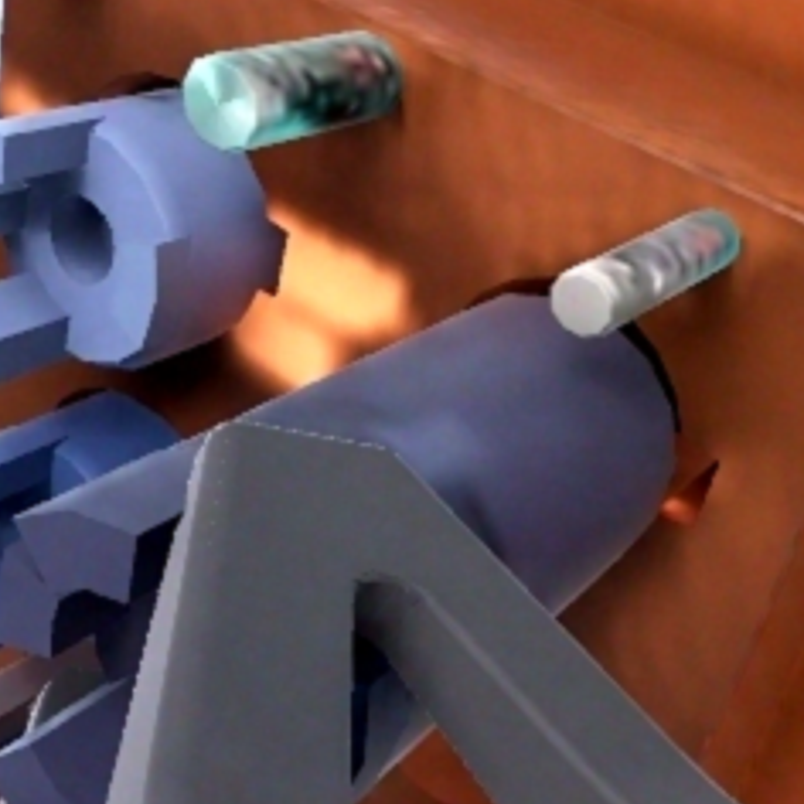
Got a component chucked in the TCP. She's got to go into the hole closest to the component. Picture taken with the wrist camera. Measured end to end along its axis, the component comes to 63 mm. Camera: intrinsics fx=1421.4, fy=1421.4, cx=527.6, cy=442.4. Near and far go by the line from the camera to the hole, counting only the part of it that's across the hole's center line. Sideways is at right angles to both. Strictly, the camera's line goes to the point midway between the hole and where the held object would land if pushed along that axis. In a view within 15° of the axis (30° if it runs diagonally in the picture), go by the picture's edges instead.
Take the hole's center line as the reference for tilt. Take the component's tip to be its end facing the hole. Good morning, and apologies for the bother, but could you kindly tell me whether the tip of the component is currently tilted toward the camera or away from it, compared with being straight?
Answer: Away

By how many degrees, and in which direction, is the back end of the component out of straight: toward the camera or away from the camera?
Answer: 4°, toward the camera

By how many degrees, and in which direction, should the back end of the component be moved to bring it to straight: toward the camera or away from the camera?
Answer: 4°, away from the camera

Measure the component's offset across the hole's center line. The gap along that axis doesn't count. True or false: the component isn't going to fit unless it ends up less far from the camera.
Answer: False

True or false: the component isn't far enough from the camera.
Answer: True
